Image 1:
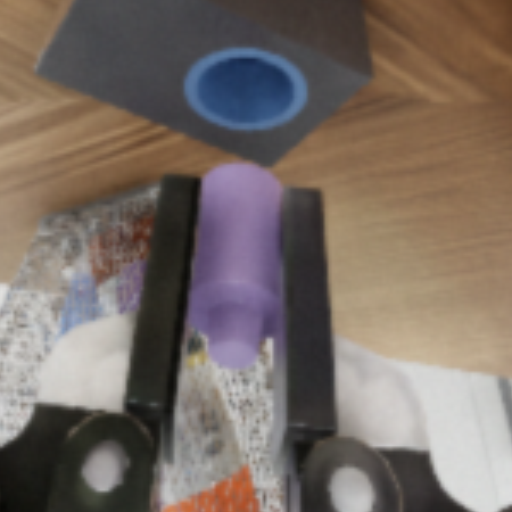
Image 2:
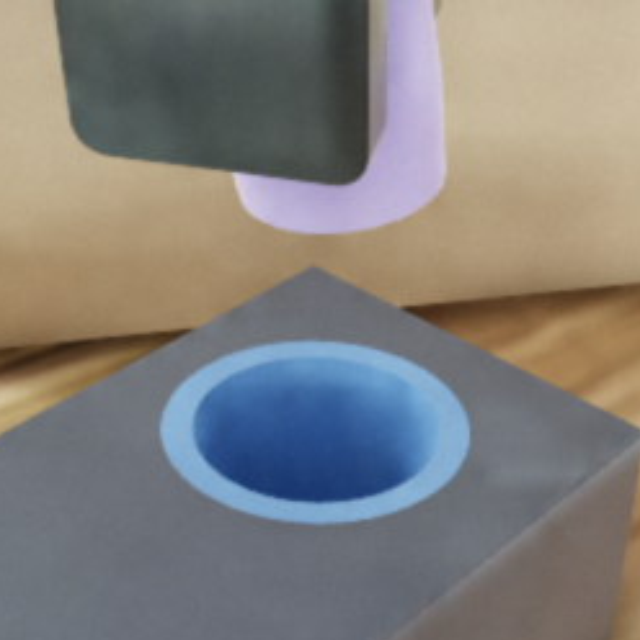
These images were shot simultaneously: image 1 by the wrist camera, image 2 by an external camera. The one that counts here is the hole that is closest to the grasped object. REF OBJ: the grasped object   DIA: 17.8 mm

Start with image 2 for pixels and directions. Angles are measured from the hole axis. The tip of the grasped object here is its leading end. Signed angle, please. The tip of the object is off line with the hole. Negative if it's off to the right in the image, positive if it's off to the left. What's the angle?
-9°
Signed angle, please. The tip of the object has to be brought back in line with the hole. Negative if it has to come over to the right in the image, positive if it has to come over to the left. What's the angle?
9°
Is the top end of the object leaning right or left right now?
Left
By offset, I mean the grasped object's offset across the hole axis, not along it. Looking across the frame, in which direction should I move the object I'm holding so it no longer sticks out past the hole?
To the left.
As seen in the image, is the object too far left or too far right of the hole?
Too far right
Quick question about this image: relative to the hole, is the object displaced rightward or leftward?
It's displaced rightward.
